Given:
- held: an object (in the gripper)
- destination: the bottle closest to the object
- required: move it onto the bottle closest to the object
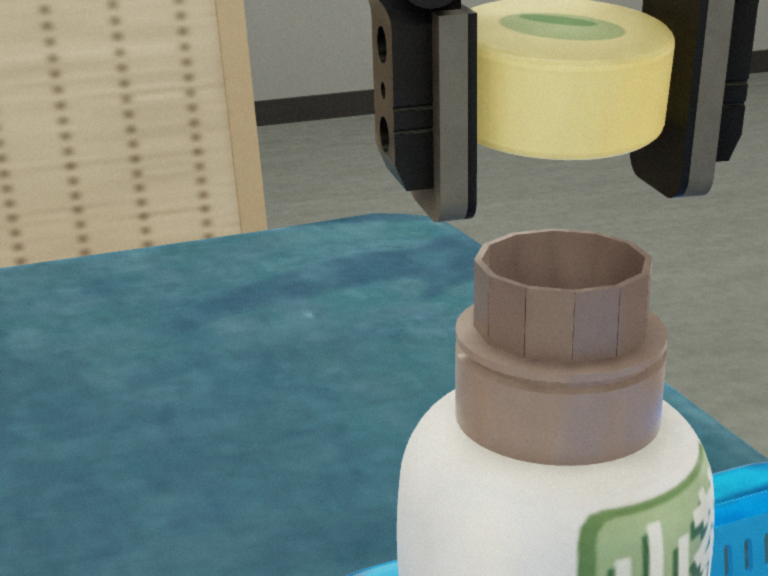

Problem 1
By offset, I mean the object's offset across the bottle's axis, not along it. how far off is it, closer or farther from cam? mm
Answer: closer, 1.3 mm

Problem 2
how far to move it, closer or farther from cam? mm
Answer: farther, 1.3 mm

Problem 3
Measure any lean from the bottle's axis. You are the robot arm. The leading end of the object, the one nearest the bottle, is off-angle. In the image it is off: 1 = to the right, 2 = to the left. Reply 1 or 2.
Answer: 2

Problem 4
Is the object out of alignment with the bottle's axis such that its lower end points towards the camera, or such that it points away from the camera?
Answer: Away

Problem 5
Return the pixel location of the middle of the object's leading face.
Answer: x=553, y=120

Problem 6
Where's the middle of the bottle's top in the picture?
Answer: x=563, y=258

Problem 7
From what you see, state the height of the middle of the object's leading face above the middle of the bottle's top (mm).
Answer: 27.8

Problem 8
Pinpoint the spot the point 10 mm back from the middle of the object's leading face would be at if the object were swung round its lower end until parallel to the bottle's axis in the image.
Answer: x=555, y=67

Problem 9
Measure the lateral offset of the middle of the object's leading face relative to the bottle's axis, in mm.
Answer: 3.1
